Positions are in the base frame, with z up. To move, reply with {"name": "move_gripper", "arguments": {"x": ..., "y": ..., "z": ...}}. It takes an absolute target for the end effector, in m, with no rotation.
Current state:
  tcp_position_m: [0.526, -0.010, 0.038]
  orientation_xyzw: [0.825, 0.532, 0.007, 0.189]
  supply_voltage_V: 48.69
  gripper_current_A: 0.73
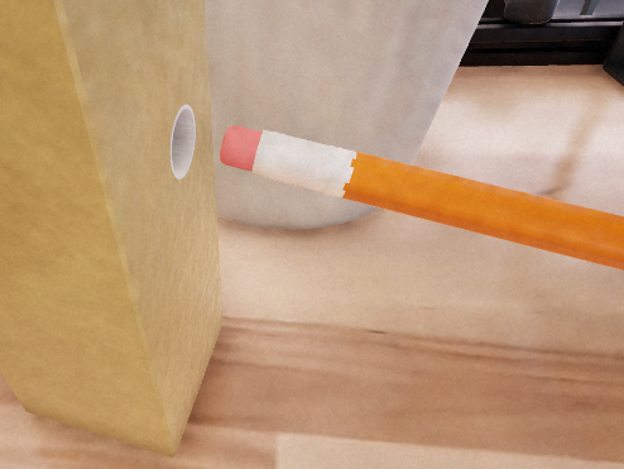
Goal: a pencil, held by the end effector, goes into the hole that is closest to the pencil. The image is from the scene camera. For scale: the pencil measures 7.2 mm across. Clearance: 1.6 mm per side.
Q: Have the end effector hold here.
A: {"name": "move_gripper", "arguments": {"x": 0.526, "y": -0.010, "z": 0.038}}
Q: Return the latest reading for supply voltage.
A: 48.69 V
